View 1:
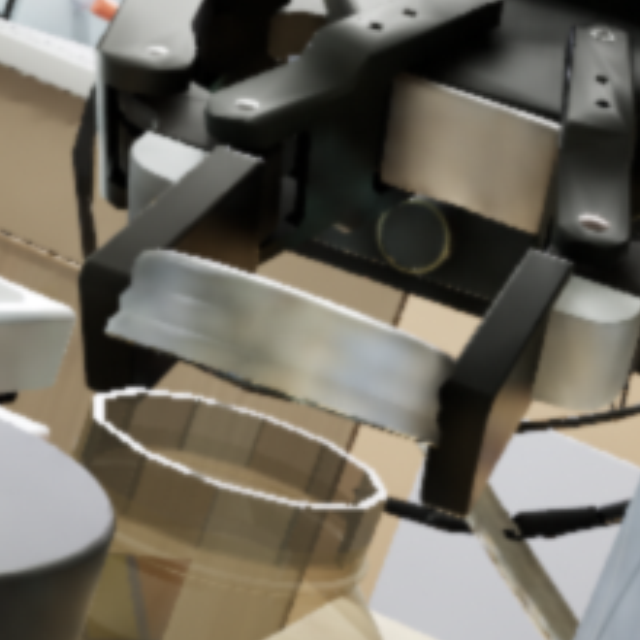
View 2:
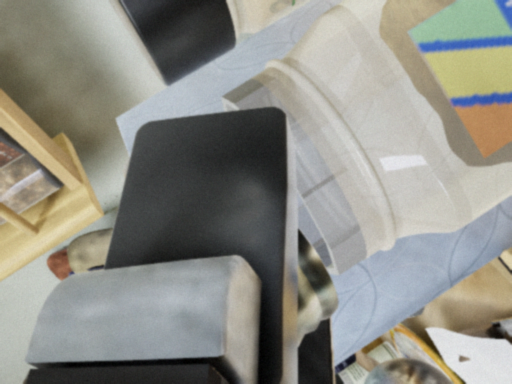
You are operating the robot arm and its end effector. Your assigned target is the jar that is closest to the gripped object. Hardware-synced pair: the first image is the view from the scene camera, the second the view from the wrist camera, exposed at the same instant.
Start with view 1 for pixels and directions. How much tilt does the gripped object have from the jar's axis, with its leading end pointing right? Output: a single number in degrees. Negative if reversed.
-1
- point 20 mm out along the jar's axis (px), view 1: (296, 302)
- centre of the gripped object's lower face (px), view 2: (248, 220)
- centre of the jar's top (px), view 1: (244, 446)
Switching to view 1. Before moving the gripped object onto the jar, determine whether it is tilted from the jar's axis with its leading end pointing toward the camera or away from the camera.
toward
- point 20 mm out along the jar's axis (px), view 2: (183, 247)
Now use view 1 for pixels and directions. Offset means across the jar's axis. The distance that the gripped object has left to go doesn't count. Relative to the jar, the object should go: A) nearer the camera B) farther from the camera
A
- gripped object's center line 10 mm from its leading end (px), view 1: (305, 320)
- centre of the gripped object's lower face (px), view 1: (278, 393)
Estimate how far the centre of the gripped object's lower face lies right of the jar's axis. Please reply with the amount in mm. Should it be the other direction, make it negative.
1.7
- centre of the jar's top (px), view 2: (277, 187)
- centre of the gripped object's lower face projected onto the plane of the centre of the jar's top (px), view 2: (283, 197)
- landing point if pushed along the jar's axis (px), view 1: (258, 447)
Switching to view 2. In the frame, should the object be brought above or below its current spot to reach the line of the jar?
Above
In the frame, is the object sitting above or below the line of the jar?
Below
